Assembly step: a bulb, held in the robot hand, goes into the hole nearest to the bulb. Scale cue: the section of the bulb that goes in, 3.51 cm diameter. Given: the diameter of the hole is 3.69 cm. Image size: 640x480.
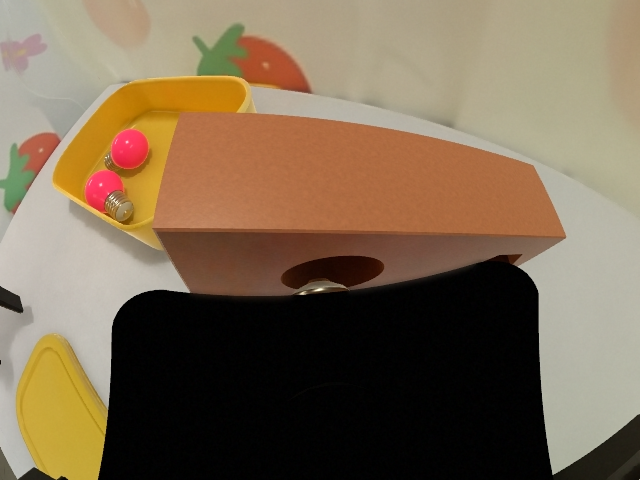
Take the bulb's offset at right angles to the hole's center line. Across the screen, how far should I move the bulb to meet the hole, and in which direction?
5.3 mm to the right

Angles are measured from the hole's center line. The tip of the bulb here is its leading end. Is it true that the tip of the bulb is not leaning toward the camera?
No
